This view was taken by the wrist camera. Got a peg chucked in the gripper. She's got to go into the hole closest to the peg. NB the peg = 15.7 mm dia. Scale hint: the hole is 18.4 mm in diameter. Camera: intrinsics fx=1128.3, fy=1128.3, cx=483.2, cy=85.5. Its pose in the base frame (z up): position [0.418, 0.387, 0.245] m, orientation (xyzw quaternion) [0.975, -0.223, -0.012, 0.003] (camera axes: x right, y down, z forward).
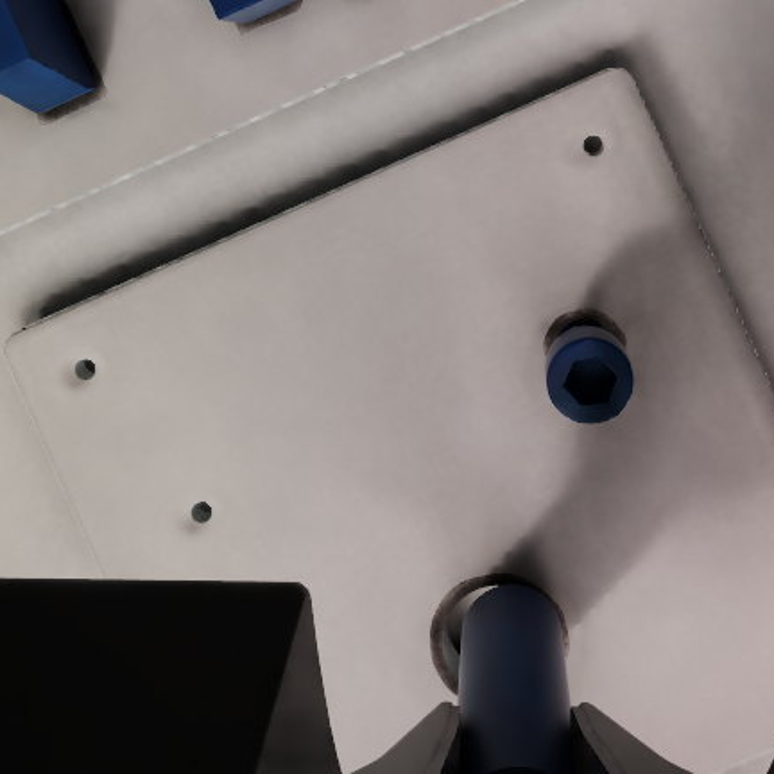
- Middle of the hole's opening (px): (499, 642)
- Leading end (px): (511, 633)
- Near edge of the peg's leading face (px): (511, 583)
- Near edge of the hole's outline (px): (500, 584)
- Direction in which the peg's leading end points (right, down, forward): [0.01, 0.01, 1.00]
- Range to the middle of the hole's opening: 20.2 cm
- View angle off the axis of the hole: 27°
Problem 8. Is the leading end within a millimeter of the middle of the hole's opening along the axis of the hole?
No
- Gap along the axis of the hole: 4.5 mm
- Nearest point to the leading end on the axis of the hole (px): (499, 656)
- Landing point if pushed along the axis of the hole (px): (511, 619)
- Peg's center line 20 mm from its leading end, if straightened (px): (512, 704)
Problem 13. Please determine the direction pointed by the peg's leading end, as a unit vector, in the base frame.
[-0.02, -0.02, -1.00]
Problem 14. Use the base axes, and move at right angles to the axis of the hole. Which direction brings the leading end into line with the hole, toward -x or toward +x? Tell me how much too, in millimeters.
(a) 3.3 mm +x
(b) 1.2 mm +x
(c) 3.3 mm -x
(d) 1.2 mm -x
c
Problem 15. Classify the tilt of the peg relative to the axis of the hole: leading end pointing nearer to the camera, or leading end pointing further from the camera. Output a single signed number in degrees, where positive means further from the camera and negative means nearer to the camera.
1
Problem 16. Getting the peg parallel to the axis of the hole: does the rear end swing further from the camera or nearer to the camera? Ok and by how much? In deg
1° further
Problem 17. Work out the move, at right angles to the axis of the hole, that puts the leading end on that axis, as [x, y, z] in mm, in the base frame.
[-3.3, -2.5, 0.0]
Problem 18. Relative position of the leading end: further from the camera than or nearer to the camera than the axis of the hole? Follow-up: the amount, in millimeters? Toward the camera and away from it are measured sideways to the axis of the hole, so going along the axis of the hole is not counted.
3.7 mm nearer
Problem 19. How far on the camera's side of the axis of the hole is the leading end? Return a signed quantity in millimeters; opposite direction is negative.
3.7
